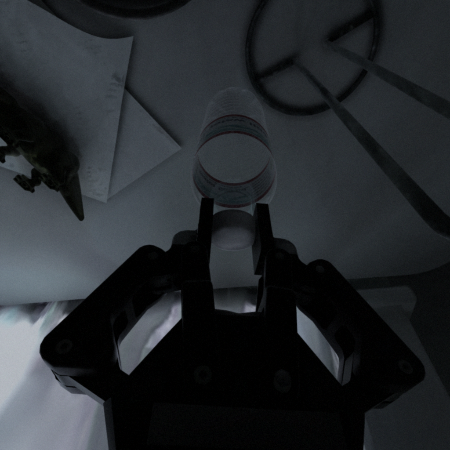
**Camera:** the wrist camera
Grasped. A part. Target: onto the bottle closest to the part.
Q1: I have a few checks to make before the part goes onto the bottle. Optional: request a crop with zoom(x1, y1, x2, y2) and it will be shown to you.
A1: zoom(180, 150, 280, 250)
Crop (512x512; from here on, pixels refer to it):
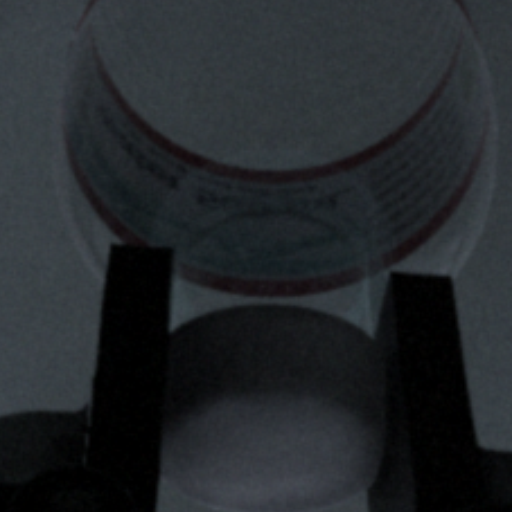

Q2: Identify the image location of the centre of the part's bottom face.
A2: (269,377)

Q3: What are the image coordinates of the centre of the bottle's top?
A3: (271,298)

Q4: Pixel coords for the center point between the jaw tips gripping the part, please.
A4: (270,319)

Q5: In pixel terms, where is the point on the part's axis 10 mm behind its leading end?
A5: (267,451)

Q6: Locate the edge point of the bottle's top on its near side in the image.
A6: (271,198)

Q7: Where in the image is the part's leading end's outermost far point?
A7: (269,442)

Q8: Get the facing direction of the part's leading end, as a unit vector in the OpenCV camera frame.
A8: [0.04, -0.82, 0.57]

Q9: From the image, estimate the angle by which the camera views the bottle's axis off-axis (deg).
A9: 35

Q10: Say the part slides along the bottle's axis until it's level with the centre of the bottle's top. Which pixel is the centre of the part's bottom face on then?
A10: (270,299)

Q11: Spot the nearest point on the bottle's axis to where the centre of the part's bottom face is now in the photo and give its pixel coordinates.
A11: (270,376)

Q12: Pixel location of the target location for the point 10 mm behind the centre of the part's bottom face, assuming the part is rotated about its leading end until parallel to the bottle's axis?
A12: (269,434)

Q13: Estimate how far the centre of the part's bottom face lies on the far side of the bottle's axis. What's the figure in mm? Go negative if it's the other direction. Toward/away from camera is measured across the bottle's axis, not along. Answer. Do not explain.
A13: 0.2

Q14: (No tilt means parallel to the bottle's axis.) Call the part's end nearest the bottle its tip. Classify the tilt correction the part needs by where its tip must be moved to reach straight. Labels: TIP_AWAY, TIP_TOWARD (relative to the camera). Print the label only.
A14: TIP_AWAY

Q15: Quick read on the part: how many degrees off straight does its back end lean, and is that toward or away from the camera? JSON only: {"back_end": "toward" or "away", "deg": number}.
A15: {"back_end": "away", "deg": 17}

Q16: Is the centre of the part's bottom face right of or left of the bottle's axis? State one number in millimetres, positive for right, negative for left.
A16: -0.1

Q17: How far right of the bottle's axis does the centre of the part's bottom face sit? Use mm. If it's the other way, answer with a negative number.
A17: -0.1
